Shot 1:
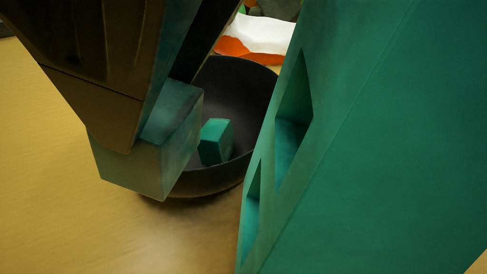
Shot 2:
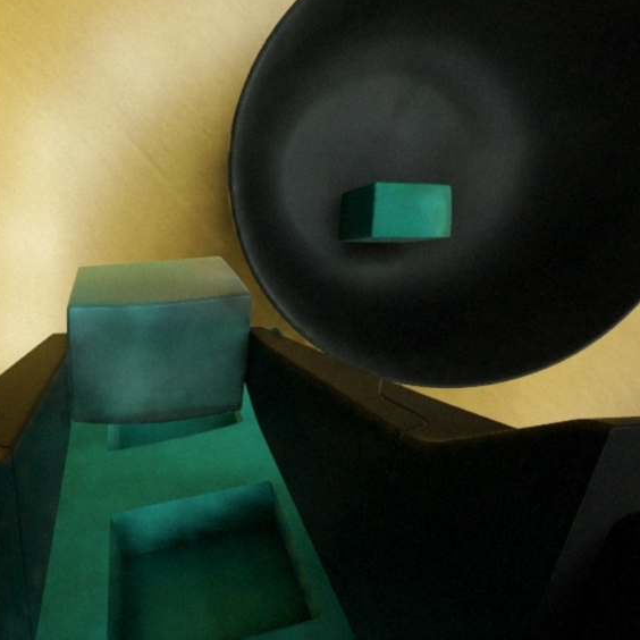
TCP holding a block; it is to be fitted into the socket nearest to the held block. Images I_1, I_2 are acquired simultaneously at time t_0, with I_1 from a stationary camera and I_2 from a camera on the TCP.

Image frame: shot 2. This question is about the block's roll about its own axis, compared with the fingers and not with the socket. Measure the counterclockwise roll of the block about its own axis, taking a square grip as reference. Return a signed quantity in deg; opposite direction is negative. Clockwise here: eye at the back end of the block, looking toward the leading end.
-1

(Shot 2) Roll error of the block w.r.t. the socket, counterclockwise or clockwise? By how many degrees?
1° counterclockwise

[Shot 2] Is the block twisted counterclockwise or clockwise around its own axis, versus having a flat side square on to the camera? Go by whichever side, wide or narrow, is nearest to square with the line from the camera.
Counterclockwise

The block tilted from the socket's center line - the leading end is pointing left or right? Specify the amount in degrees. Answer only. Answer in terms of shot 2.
12° left

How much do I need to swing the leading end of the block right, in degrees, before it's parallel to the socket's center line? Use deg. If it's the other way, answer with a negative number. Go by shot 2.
12

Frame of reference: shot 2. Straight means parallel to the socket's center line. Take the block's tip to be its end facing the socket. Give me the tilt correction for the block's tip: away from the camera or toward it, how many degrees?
Away from the camera, 2°

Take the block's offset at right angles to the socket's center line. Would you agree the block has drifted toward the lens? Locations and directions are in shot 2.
No

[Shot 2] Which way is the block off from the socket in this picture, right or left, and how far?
Left, 1.2 mm

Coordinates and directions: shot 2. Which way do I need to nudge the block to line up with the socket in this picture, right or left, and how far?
Right, 1.2 mm
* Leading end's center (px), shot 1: [187, 144]
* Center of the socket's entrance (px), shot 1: [289, 117]
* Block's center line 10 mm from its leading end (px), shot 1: [164, 136]
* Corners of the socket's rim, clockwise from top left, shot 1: [302, 41], [314, 116], [274, 199], [274, 118]
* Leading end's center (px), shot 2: [152, 387]
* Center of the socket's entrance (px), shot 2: [199, 558]
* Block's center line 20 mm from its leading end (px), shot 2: [151, 316]
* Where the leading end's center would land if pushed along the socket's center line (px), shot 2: [178, 491]
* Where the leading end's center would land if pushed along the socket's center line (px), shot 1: [272, 161]

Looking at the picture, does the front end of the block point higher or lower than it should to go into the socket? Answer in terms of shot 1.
lower
